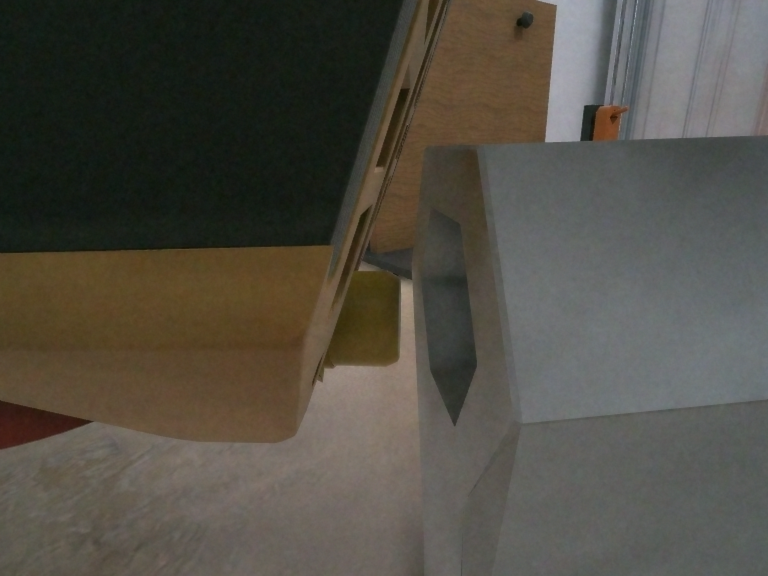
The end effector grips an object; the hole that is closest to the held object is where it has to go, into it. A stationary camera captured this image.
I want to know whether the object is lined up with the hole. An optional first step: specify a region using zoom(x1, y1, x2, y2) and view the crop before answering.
zoom(220, 100, 590, 470)
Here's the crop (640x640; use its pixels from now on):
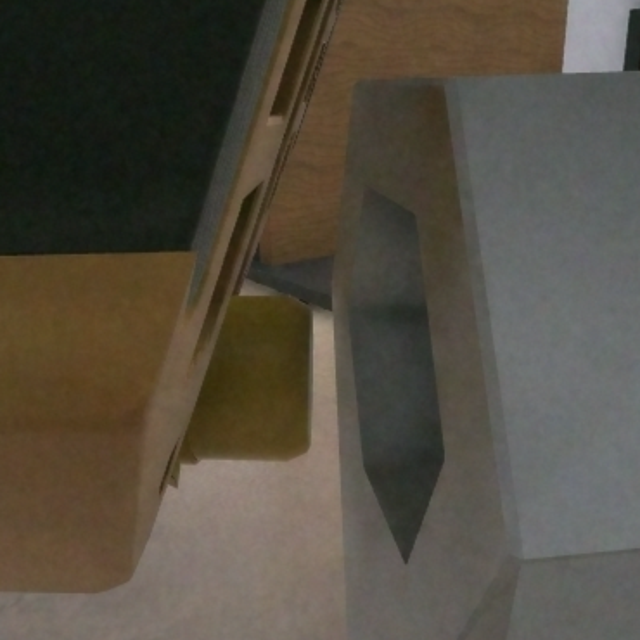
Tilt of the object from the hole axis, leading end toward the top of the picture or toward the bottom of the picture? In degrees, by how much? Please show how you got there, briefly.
Leading end at x=311, y=378
10 mm back along its center line: x=202, y=376
If it were straight, that would be at x=201, y=386
The difference has a component of 10.0 px toward the top of the picture
At about 11.04 px/mm, that's 10.0 / 11.04 = 0.9 mm
Its tail end leans asin(0.9 / 10) = 5° that way, so its leading end points toward the bottom of the picture
Final answer: down, 5°
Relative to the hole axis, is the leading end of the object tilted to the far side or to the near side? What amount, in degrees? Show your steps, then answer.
If it were straight, the object would be seen about 83° from end-on
It's seen about 91° from end-on
Its tail end leans 91 - 83 = 8° to the far side, so its leading end points to the near side
Final answer: near side, 8°
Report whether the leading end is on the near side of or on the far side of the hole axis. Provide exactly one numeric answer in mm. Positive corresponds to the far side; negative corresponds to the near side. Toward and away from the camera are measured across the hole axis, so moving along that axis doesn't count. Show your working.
Leading end at x=311, y=378, hole at x=384, y=366
Gap along the axis ≈ 5.8 mm
Pushed straight in, it lands at x=373, y=374
Its miss has a component of 11.4 px to the far side
Scale that way ≈ 2.49 px/mm
Offset = 11.4 / 2.49 = 4.6 mm
Final answer: 4.6
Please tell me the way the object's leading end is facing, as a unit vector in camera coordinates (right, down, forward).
[1.00, 0.02, -0.06]
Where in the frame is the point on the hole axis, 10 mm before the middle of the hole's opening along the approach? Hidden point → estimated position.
x=268, y=374
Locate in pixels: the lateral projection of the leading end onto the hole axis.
x=317, y=370
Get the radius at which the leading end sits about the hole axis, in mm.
4.6 mm
